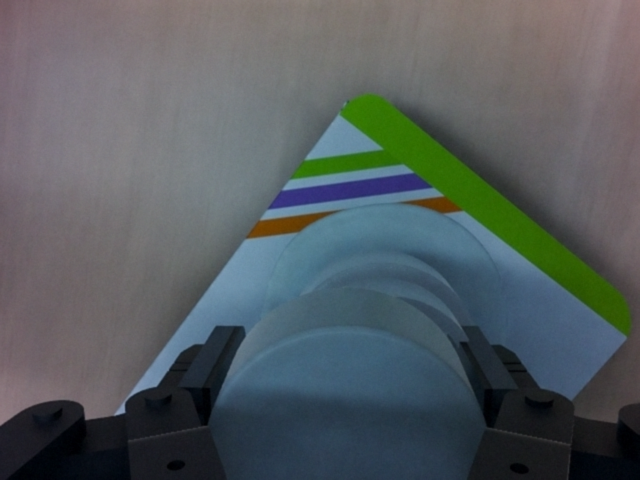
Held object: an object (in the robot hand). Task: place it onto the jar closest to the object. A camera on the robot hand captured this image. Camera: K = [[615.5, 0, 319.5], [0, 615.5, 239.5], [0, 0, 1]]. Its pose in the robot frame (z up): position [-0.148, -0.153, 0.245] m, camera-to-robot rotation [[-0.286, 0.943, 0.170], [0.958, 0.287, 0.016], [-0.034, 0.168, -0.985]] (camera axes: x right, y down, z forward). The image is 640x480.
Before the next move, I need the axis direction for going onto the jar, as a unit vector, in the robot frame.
[0.00, 0.00, -1.00]

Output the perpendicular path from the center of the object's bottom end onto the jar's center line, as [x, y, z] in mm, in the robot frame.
[-3.0, 9.1, 0.0]

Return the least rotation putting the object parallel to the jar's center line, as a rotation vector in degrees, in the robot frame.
[1, -4, 0]

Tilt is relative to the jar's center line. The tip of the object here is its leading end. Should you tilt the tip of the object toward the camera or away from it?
away

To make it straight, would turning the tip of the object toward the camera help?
No

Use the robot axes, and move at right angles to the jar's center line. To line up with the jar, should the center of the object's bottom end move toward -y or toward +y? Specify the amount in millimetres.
9.1 mm +y

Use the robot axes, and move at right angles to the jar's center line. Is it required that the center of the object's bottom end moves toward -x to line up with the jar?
yes
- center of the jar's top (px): x=386, y=387
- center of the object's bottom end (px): x=346, y=401
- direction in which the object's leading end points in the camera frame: [0.04, -0.23, 0.97]
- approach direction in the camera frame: [0.03, -0.17, 0.99]
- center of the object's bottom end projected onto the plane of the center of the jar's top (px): x=345, y=388
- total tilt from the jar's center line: 4 degrees
